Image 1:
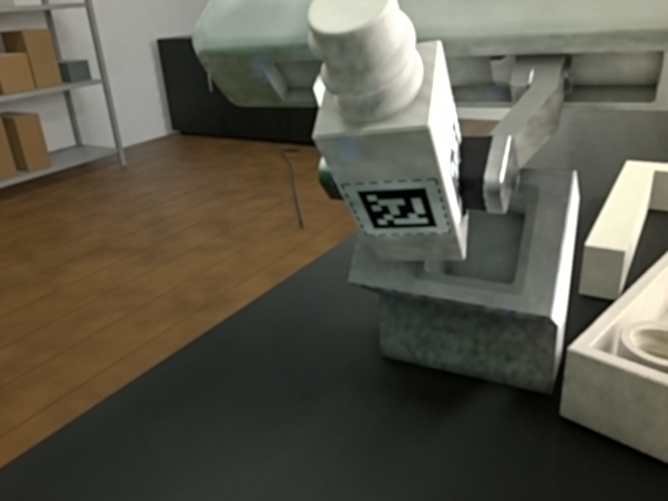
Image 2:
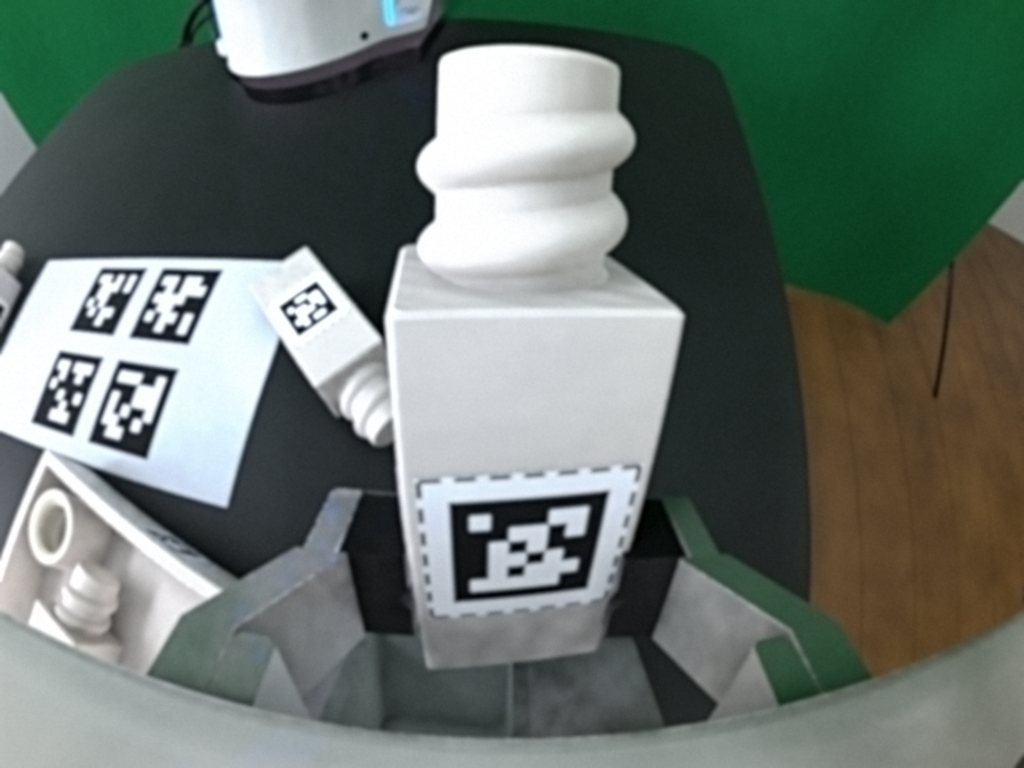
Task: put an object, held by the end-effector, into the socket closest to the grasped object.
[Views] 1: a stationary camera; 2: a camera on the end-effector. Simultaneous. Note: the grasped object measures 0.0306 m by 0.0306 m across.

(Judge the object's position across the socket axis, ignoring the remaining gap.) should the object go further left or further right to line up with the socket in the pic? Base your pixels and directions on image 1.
further right
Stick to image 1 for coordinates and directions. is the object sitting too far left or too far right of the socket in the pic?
too far left
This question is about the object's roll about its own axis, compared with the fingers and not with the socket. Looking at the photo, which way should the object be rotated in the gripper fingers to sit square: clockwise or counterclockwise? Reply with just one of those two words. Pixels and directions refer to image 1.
clockwise
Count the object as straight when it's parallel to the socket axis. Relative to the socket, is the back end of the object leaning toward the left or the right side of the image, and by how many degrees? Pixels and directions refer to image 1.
Toward the right side, 5 degrees
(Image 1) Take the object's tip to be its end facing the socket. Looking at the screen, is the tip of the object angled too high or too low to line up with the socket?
Too low
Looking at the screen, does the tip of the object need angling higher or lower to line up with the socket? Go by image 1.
Higher
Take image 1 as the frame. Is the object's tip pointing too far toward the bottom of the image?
Yes
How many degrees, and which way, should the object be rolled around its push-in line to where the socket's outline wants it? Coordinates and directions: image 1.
10° clockwise.
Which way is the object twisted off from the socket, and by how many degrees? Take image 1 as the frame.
Counterclockwise, 10°
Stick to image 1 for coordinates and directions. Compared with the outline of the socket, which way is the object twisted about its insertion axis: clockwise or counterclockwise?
It's twisted counterclockwise.
